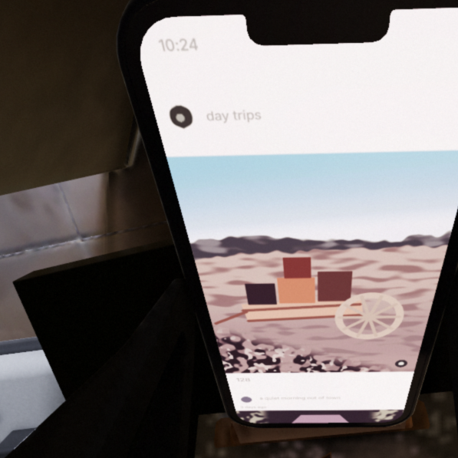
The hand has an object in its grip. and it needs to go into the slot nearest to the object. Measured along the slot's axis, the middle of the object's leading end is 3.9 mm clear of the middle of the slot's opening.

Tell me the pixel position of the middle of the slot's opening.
(319, 423)
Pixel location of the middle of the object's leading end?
(319, 419)
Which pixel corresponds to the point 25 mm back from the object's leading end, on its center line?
(319, 387)
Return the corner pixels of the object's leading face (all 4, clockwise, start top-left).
(248, 409), (391, 408), (393, 428), (246, 429)
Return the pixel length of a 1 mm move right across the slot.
2.2
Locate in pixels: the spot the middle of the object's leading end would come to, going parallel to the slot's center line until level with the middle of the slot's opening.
(320, 423)
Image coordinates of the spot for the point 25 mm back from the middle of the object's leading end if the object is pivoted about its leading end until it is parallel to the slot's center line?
(315, 386)
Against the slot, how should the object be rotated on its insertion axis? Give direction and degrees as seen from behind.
Anticlockwise 3.5°
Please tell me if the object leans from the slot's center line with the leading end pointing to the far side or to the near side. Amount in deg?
2.0 degrees to the far side
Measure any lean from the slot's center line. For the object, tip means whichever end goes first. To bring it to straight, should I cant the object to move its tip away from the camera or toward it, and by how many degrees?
Tip toward the camera, 2.0°
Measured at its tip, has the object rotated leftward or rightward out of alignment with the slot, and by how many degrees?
Leftward, 3.6°
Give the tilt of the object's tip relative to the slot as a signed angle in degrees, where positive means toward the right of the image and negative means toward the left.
-3.6°
